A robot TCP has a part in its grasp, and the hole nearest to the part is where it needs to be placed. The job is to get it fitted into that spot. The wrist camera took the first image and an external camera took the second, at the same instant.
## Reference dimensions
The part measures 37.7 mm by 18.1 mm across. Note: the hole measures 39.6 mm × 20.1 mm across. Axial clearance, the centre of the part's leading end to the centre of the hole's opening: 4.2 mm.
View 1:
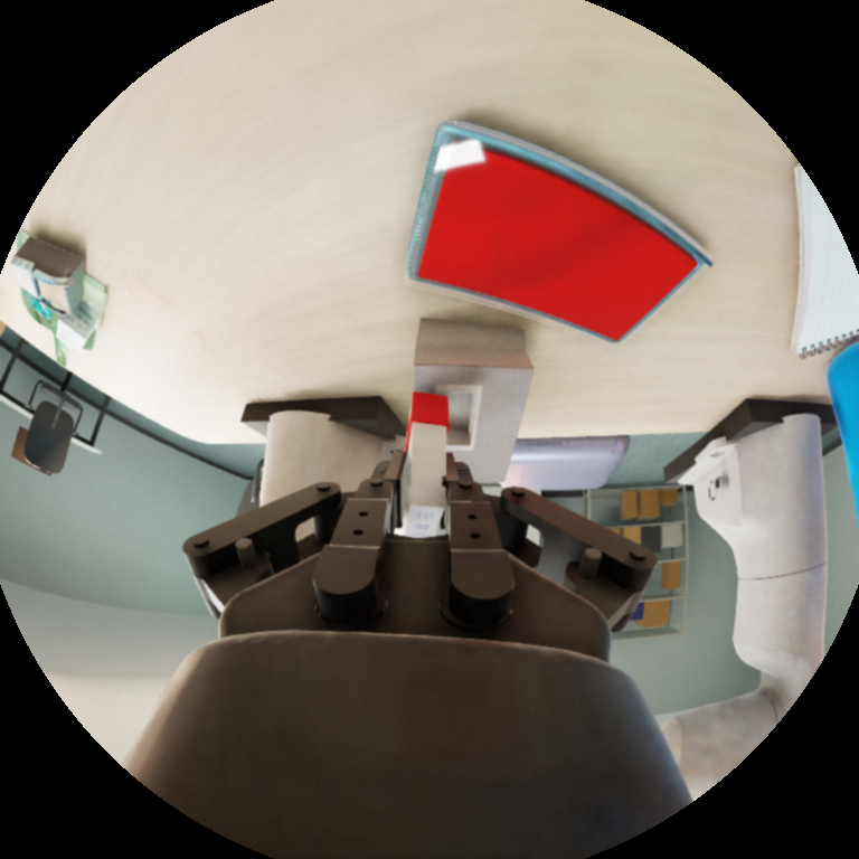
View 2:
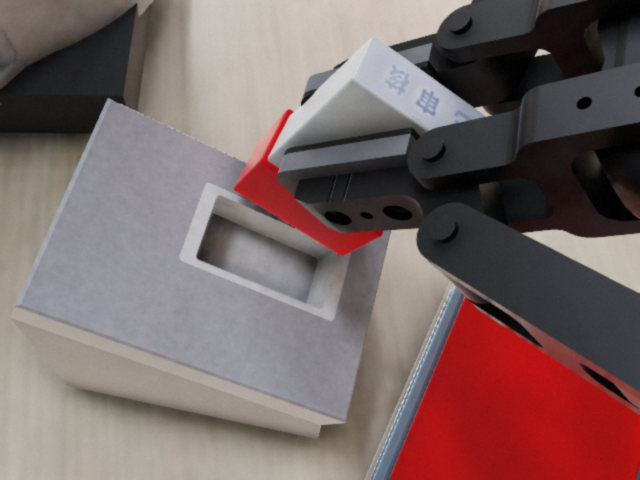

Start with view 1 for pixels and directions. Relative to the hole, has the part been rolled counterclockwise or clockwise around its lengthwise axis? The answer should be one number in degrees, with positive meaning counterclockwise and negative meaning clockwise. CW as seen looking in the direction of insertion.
-9
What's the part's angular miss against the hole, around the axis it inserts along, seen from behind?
9 degrees clockwise
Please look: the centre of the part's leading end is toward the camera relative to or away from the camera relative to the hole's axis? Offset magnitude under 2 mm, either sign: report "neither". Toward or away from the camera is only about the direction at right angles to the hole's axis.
Toward
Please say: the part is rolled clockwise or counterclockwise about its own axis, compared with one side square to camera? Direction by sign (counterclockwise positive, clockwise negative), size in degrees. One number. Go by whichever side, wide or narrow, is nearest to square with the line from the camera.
-7
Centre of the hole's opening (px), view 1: (456, 420)
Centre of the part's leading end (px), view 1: (425, 421)
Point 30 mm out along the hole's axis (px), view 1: (459, 460)
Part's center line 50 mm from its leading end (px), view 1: (422, 497)
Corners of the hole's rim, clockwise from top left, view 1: (439, 391), (477, 391), (470, 445), (437, 445)
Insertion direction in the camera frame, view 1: [0.00, -0.67, 0.74]
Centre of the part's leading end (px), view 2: (301, 199)
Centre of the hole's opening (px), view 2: (270, 252)
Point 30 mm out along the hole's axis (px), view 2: (316, 223)
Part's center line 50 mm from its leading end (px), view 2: (390, 129)
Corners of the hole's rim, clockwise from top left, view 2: (217, 193), (339, 247), (322, 310), (195, 258)
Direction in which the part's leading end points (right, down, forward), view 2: [-0.43, 0.27, 0.86]
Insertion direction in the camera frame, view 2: [-0.44, 0.26, 0.86]
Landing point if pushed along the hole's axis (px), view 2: (295, 203)
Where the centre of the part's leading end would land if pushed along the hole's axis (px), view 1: (425, 416)
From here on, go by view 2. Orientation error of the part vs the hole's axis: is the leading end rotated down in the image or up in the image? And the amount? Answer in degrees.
Down, 1°
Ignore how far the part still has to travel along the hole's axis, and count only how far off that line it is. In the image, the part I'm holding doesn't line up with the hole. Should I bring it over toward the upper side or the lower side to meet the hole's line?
lower
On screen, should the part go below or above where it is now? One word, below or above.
below
